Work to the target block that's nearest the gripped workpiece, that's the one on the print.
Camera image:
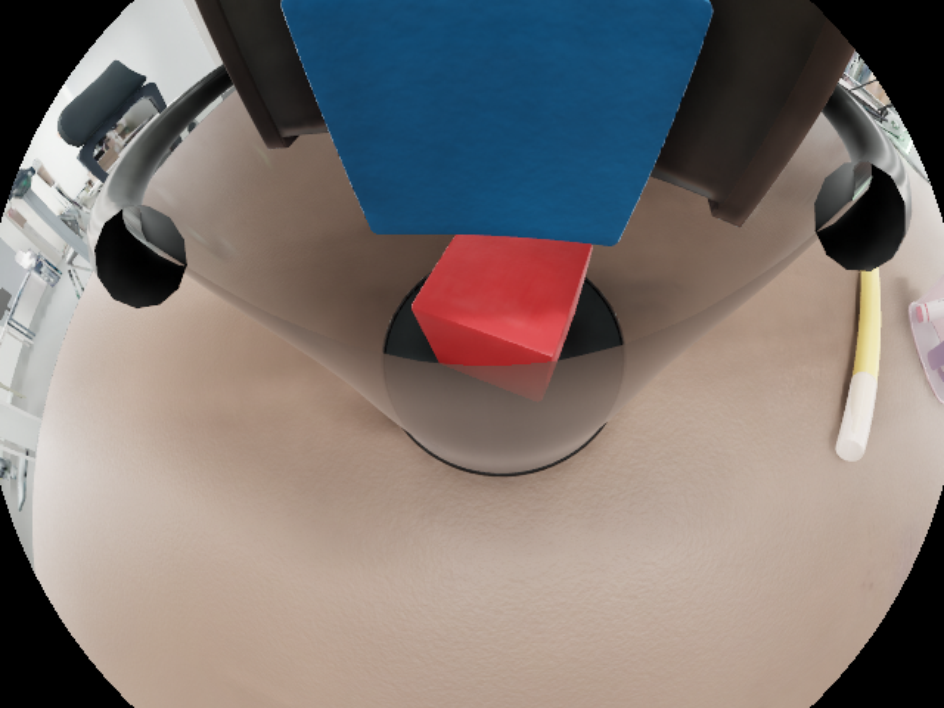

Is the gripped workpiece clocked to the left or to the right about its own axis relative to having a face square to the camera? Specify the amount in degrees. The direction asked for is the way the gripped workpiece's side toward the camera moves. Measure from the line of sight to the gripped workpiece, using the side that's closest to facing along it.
Left, 1 degree
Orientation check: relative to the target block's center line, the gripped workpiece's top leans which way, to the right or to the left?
Right
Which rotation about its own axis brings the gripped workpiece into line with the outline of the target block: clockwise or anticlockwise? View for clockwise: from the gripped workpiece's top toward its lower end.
Clockwise
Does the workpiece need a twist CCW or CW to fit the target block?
It needs a 20° twist CW.
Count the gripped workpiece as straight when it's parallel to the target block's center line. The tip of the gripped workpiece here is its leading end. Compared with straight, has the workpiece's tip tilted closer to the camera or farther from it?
Farther from the camera.
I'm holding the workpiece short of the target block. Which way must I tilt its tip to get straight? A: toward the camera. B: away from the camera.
A
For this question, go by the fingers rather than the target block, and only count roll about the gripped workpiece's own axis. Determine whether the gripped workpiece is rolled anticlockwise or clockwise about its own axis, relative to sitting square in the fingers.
Anticlockwise
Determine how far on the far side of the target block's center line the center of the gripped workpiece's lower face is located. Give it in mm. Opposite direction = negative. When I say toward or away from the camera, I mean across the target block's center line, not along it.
-0.6
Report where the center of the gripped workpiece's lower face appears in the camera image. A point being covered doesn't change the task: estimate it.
[498, 162]
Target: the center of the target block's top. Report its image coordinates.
[506, 270]
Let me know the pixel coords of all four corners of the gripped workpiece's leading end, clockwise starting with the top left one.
[415, 114], [586, 121], [617, 252], [370, 239]
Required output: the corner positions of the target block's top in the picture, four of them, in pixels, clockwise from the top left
[470, 208], [594, 241], [554, 359], [407, 306]
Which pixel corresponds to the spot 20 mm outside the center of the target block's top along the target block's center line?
[503, 206]
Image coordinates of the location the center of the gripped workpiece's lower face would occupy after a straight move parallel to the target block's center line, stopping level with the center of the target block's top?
[505, 272]
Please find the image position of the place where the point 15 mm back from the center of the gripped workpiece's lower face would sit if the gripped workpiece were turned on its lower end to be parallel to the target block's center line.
[491, 80]
